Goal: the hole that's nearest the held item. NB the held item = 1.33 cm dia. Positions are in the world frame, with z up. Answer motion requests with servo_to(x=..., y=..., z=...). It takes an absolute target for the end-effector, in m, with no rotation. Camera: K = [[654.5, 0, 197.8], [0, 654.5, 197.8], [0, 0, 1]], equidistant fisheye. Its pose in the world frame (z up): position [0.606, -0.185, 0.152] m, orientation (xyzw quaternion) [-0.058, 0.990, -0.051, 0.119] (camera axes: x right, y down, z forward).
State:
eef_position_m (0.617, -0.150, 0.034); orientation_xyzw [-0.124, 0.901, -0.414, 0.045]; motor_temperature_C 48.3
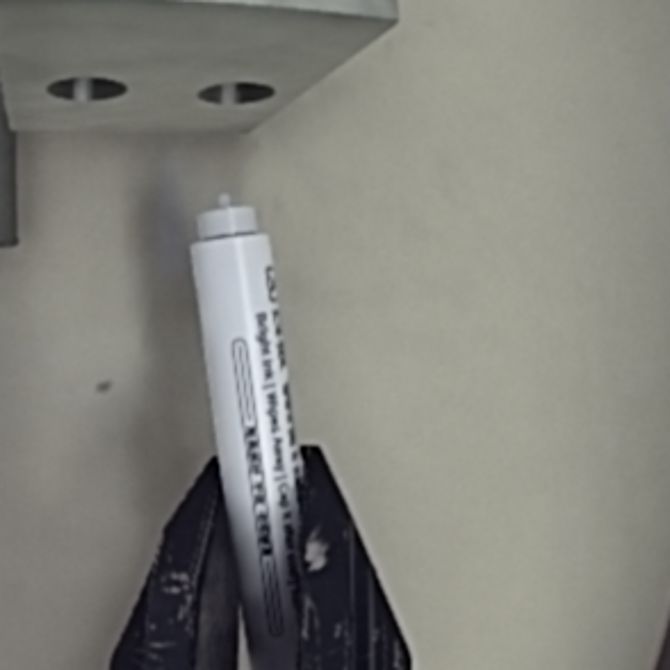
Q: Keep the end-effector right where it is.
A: servo_to(x=0.617, y=-0.150, z=0.034)
